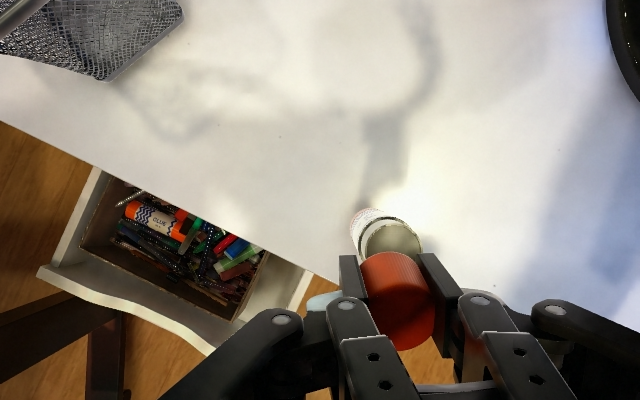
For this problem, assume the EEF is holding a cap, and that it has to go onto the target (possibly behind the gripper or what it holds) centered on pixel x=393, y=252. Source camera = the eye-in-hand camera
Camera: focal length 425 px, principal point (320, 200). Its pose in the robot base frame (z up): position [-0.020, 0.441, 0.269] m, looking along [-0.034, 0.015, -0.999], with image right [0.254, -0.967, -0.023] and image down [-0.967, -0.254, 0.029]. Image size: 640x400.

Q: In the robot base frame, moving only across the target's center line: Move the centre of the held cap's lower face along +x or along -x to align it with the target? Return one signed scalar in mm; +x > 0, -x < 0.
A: +11
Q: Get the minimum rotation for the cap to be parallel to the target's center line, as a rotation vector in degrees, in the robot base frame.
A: [-8, 16, 0]
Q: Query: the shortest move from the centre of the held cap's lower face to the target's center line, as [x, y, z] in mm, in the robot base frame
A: [11.4, -0.8, 0.0]
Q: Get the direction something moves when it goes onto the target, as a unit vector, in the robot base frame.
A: [0.00, 0.00, -1.00]
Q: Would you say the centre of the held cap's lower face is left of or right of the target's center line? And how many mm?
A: Left, 4 mm
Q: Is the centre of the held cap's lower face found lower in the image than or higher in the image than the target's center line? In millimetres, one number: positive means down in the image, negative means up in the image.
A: +11
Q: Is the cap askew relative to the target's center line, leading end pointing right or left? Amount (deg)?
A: Left, 3°
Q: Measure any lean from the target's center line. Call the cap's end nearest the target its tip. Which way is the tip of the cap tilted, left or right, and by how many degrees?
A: Left, 3 degrees
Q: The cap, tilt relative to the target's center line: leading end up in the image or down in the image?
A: Up
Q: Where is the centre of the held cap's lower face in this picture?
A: (386, 282)
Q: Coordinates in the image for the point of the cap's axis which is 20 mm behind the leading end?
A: (397, 312)
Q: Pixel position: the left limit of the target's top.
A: (364, 252)
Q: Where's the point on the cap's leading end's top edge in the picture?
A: (389, 251)
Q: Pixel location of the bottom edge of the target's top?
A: (393, 281)
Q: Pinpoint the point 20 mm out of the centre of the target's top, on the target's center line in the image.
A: (402, 260)
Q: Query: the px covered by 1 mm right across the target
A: 2.5
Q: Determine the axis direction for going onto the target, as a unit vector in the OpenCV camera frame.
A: [0.02, -0.03, 1.00]
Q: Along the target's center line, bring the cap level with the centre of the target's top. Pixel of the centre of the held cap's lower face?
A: (384, 279)
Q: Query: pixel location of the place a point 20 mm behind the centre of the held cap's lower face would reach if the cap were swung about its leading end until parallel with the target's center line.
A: (394, 296)
